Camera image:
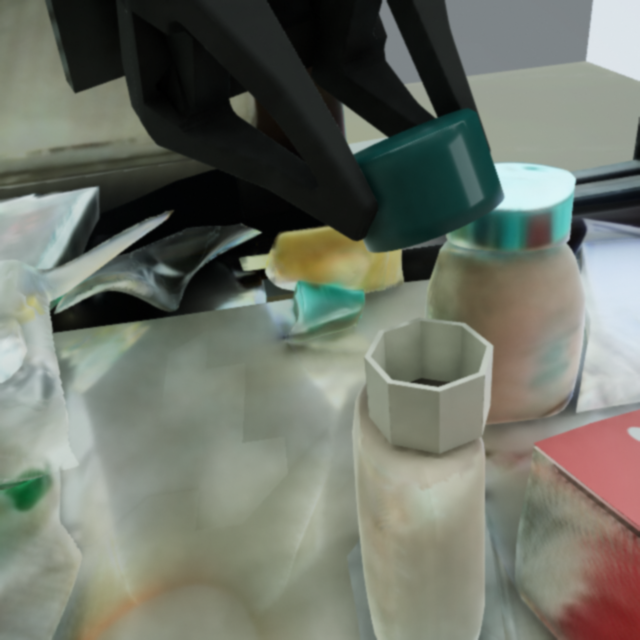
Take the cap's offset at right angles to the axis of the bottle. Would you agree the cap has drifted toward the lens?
No

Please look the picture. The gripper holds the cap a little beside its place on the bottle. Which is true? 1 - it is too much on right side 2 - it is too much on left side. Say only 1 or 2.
1

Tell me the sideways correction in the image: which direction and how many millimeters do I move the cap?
Left, 1 mm

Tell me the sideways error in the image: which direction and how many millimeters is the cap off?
Right, 1 mm

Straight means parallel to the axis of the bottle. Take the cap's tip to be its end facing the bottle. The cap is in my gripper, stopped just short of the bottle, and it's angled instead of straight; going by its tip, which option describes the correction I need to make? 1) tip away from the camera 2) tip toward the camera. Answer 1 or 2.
1

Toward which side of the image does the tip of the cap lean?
Right

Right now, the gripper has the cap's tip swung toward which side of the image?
Right
